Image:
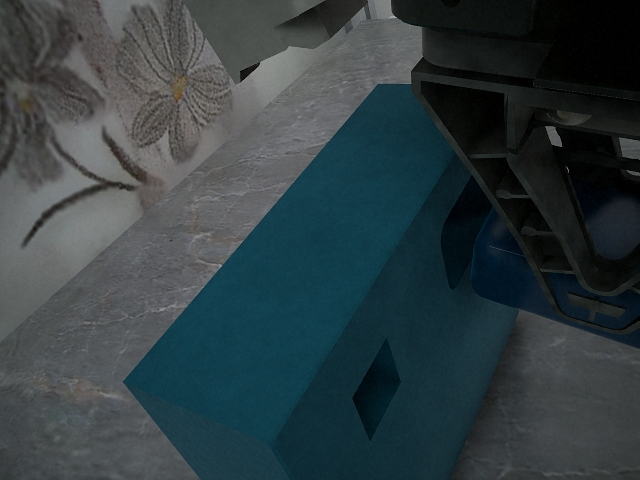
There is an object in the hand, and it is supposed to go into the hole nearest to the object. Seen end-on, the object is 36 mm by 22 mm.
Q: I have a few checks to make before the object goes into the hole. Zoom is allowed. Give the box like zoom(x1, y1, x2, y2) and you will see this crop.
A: zoom(350, 60, 640, 350)
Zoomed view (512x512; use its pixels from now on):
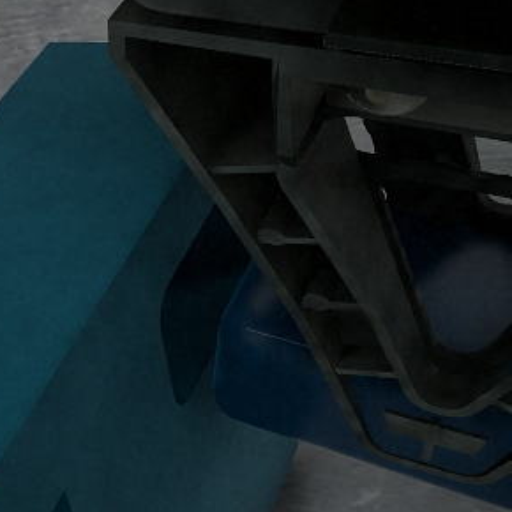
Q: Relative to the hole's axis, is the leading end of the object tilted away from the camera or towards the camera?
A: Towards
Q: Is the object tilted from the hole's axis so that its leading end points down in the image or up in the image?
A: Up
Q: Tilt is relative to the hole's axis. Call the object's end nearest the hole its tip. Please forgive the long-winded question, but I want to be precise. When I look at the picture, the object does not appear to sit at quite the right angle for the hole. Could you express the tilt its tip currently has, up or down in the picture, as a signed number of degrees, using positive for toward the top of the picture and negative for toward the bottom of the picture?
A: +8°
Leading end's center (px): (246, 293)
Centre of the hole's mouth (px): (212, 283)
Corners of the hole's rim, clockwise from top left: (244, 152), (257, 265), (178, 419), (155, 305)
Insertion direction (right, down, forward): [-0.83, -0.15, 0.54]
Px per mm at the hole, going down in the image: 6.5
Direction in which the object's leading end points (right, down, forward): [-0.87, -0.28, 0.41]
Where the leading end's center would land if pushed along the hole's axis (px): (214, 288)
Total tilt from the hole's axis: 11°
